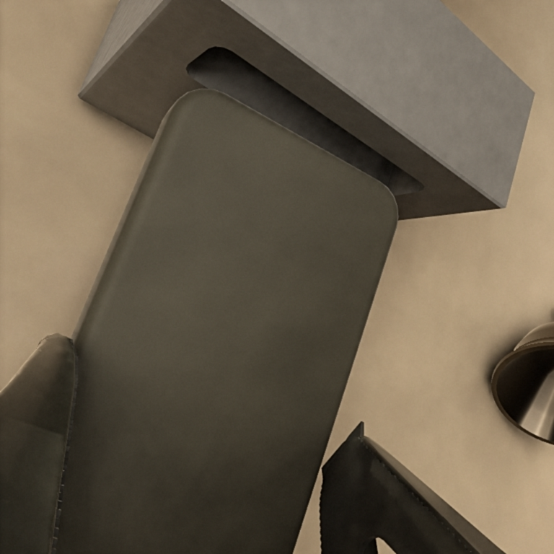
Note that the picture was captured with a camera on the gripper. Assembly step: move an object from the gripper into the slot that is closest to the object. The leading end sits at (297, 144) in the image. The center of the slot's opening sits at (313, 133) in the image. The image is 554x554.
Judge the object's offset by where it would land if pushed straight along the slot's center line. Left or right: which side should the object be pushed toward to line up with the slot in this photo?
right
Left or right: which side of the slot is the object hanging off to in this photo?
left
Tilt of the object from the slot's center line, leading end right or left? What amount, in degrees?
right, 1.0 deg
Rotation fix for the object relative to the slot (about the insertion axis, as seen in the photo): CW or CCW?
CW
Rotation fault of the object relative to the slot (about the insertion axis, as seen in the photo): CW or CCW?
CCW
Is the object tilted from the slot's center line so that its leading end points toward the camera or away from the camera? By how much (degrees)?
toward, 0.8 deg
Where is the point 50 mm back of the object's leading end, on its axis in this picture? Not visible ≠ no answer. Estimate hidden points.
(214, 369)
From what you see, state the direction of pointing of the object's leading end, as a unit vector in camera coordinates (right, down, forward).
[0.33, -0.93, 0.19]
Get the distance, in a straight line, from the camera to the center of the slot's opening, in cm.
12.3 cm
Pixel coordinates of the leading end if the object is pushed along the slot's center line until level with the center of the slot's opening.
(301, 131)
